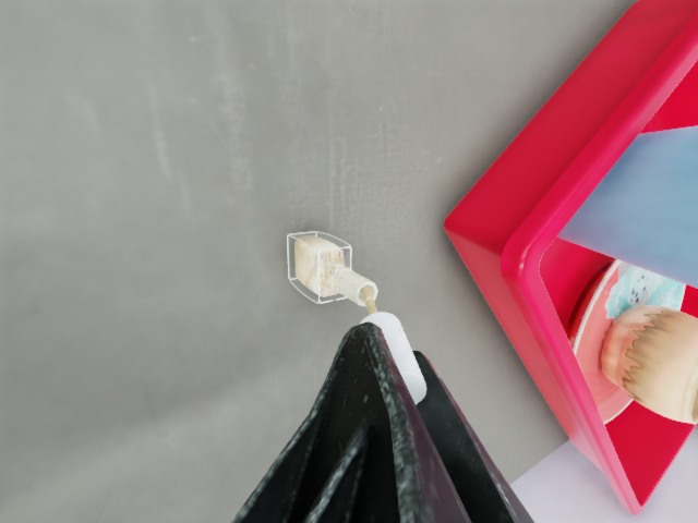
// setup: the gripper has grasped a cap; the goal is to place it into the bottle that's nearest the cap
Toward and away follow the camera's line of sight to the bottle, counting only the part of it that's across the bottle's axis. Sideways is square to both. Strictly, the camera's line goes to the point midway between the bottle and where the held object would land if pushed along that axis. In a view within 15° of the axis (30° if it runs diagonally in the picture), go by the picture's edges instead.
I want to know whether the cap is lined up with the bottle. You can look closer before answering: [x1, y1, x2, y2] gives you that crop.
[320, 220, 460, 360]
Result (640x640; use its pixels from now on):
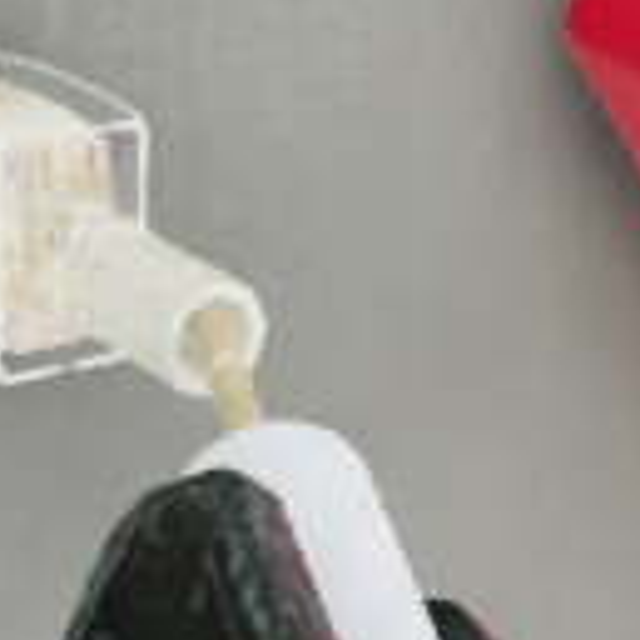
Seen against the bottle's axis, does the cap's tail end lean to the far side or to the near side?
Near side
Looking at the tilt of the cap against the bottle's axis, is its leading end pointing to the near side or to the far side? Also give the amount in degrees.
Far side, 13°
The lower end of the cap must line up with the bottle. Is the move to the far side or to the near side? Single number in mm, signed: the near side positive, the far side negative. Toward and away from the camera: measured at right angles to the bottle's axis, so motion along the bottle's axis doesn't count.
-5.6
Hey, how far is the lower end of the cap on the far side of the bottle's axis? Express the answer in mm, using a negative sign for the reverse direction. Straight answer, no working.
-5.6
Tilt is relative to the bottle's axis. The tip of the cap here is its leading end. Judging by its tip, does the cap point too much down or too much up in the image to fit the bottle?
up
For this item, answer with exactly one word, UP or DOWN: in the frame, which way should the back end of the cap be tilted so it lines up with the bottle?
UP
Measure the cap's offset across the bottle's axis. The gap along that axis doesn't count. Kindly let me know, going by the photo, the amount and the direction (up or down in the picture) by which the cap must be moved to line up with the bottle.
Down, 1.7 mm
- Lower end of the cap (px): [207, 312]
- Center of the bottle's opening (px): [214, 339]
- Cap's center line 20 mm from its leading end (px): [252, 449]
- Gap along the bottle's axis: 4.1 mm
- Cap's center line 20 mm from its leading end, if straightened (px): [349, 396]
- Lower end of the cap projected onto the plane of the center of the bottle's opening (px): [182, 297]
